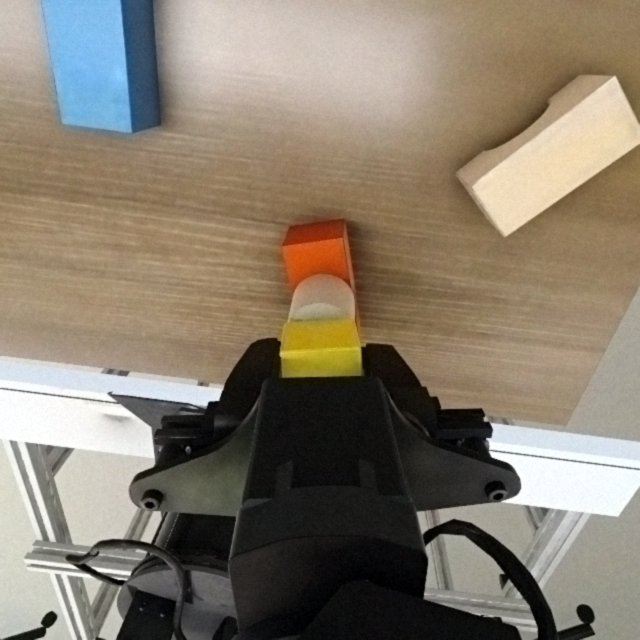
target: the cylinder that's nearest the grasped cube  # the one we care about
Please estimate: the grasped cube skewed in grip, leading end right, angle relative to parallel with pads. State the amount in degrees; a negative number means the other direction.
0

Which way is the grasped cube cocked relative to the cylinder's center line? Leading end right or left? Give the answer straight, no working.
Left

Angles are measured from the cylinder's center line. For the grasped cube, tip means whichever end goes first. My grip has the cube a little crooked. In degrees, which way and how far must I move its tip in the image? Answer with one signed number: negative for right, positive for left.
-3°

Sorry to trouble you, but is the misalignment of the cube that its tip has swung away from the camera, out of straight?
Yes

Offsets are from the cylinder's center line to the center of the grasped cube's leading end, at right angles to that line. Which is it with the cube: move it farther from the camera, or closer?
Move it closer to the camera, 6 mm.

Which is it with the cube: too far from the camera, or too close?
Too far from the camera, 6 mm.

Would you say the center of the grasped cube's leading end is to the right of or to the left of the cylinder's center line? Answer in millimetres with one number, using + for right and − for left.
1

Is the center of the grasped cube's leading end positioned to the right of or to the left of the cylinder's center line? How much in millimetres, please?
Right, 1 mm

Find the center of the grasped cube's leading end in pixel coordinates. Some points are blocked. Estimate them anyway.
x=321, y=351

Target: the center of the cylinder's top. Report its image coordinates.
x=320, y=334

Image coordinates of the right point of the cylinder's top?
x=355, y=337

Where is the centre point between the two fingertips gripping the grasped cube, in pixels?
x=321, y=359

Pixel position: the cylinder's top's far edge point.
x=317, y=362

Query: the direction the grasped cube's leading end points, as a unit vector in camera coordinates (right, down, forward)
[-0.01, -0.35, 0.94]

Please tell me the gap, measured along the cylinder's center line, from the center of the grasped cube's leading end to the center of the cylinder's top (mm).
4 mm

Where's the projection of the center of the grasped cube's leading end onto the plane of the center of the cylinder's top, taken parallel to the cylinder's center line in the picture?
x=321, y=346

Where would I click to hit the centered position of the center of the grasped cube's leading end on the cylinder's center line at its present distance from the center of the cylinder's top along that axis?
x=319, y=339
